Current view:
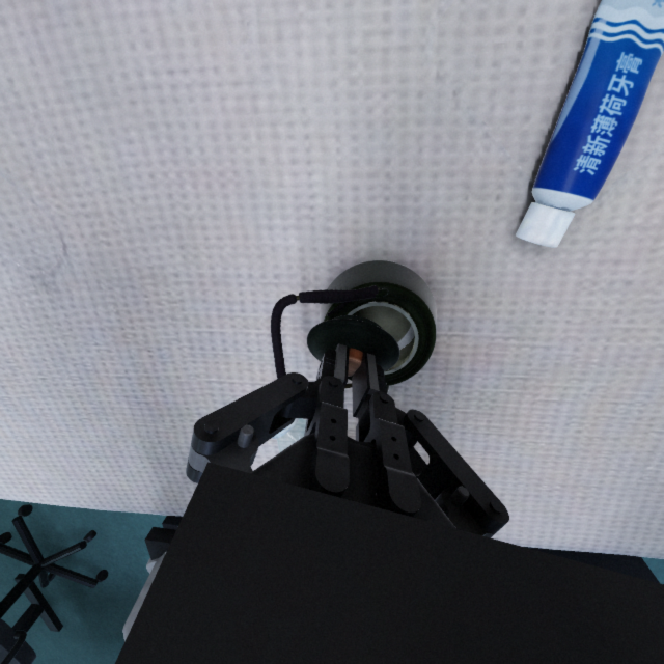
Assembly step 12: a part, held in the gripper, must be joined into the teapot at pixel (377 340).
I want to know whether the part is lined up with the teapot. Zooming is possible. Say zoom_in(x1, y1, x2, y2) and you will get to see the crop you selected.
zoom_in(230, 190, 460, 420)
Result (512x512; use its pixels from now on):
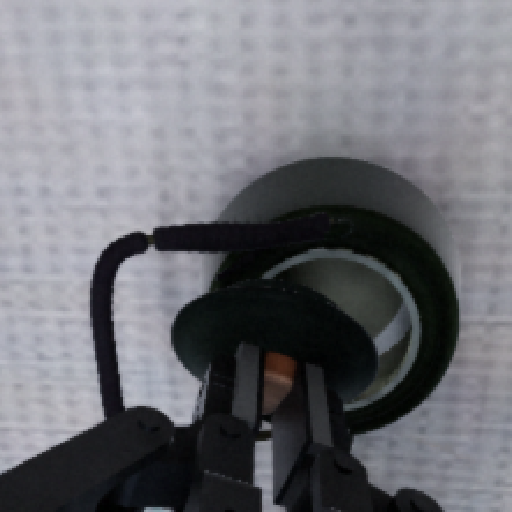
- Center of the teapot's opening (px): (328, 335)
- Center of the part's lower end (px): (278, 322)
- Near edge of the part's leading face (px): (274, 278)
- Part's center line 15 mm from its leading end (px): (270, 363)
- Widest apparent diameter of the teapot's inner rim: 166 px
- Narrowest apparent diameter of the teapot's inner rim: 146 px
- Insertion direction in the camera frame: [0.12, -0.41, 0.91]
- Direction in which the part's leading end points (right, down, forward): [0.20, -0.80, 0.57]
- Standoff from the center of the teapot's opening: 1.72 cm
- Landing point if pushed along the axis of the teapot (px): (281, 300)
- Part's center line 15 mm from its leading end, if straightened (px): (276, 344)
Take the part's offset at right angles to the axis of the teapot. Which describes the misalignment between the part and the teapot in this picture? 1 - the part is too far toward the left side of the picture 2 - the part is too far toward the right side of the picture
1
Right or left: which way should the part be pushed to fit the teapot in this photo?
It should be pushed to the right.
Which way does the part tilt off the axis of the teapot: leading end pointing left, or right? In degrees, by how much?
Right, 5°
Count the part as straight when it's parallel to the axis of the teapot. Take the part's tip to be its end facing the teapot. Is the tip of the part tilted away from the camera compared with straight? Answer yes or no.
no
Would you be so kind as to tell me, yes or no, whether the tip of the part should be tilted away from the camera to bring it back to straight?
Yes
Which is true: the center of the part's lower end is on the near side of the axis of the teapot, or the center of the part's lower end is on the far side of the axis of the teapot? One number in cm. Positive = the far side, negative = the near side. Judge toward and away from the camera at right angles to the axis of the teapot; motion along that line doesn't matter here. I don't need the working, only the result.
-1.16
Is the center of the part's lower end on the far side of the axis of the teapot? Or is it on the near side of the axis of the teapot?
Near side
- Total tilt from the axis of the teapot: 30°
